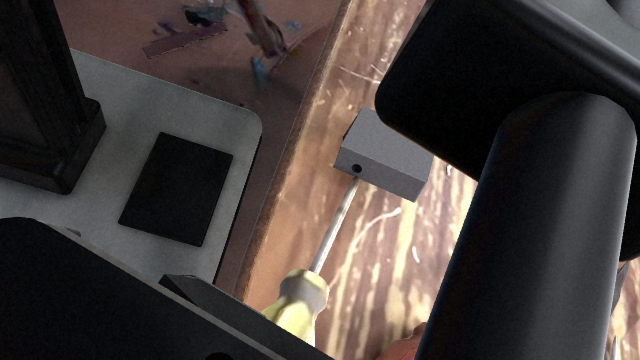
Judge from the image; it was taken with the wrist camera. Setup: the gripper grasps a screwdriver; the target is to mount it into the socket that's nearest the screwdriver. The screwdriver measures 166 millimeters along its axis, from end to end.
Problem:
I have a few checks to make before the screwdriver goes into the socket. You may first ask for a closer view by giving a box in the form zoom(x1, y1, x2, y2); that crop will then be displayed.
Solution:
zoom(310, 130, 410, 230)
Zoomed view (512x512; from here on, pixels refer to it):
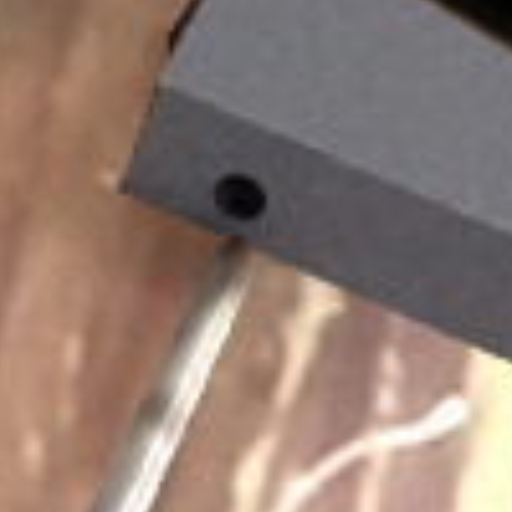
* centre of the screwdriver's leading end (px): (243, 239)
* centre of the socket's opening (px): (239, 197)
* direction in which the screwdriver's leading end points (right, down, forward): [0.35, -0.61, 0.72]
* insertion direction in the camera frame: [0.34, -0.60, 0.72]
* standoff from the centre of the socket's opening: 0.8 mm
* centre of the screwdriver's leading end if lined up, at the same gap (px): (236, 202)
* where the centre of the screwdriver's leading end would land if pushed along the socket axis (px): (246, 234)
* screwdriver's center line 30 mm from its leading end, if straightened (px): (153, 432)
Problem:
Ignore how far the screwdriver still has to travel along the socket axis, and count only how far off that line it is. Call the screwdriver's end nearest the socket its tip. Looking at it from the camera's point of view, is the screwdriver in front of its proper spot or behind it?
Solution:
behind
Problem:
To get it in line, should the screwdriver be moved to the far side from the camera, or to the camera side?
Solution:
To the camera side, 4.1 mm.
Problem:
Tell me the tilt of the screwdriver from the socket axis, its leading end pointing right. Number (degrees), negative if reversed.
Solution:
0
